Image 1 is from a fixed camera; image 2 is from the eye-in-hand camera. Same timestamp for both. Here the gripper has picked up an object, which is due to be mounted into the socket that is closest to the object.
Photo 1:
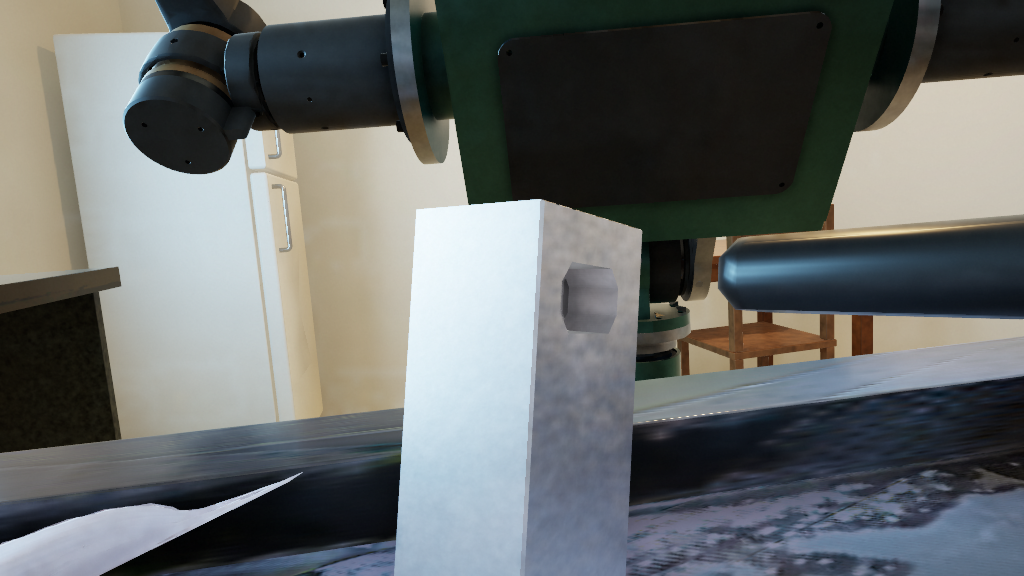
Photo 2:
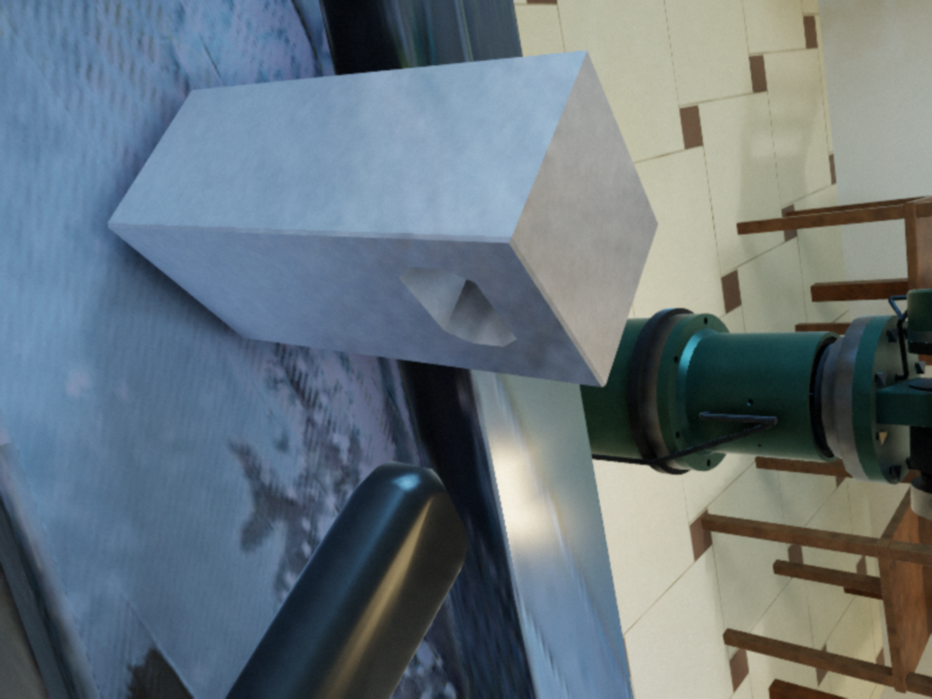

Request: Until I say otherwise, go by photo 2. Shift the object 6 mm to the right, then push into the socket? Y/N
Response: No. That move goes the wrong way. Tilt the object's back end 9 degrees to the right and 14 degrees away from the viewer, pivoting on its leading end. Shift the object 6 mm to the left. Then push it straight in.
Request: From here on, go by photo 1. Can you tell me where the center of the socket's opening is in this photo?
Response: [591, 299]
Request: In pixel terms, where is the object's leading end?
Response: [735, 277]
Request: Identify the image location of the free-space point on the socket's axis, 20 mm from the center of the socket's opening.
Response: [701, 303]
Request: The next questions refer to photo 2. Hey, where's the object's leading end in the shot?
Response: [431, 488]
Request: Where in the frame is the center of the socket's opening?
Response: [458, 308]
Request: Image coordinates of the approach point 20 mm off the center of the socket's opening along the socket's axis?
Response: [403, 441]
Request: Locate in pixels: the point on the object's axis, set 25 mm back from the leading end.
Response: [323, 670]
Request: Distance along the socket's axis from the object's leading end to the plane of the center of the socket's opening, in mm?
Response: 24 mm
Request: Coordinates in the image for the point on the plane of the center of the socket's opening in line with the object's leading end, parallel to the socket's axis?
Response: [496, 324]
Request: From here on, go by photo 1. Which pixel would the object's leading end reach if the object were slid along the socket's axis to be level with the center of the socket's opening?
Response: [601, 275]
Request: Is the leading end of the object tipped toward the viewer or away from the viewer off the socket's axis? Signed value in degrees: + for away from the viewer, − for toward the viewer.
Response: 16
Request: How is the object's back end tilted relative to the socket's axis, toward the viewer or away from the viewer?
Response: Toward
